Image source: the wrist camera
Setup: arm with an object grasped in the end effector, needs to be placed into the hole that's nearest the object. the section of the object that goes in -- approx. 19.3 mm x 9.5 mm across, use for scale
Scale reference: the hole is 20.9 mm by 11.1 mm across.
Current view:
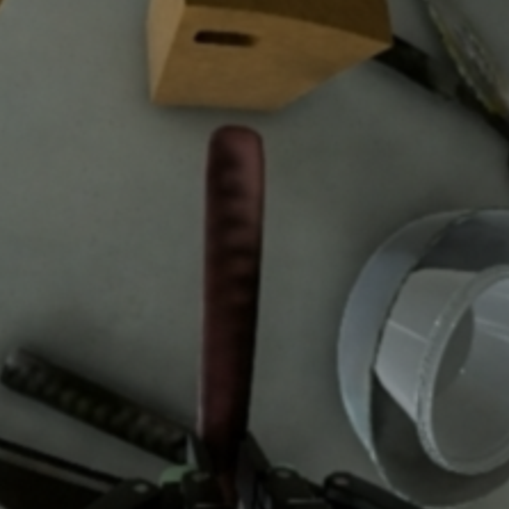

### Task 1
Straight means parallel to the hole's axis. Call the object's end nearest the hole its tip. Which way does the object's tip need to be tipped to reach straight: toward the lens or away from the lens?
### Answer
Away from the lens, by 4°.
